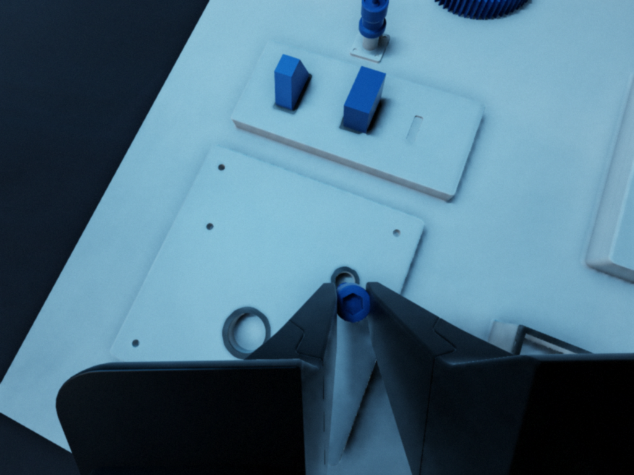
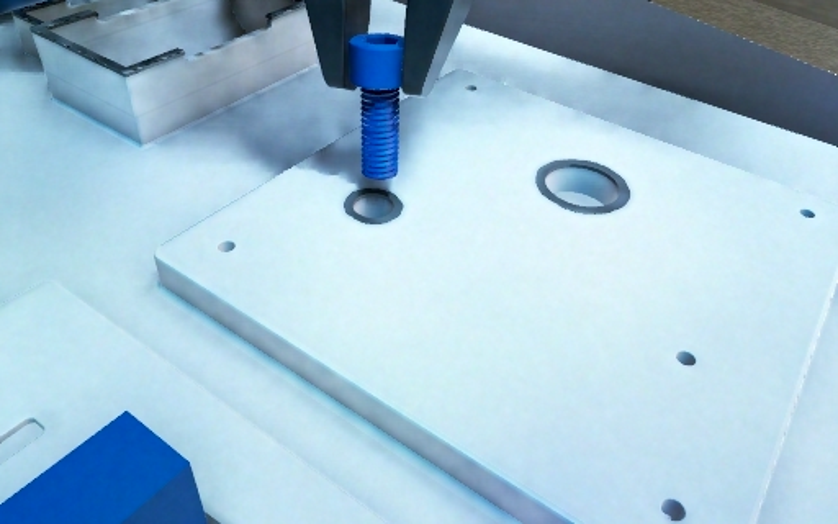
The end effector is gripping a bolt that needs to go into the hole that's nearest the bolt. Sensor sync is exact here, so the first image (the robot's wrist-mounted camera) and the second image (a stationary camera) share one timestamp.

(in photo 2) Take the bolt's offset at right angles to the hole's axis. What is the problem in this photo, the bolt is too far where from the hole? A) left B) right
B
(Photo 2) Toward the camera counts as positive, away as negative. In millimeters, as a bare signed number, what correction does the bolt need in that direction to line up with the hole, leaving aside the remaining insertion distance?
4
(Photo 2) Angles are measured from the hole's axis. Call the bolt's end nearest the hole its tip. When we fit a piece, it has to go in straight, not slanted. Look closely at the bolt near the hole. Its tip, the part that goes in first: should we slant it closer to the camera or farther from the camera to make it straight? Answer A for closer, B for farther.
B
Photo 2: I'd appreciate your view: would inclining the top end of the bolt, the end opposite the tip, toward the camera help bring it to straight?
Yes
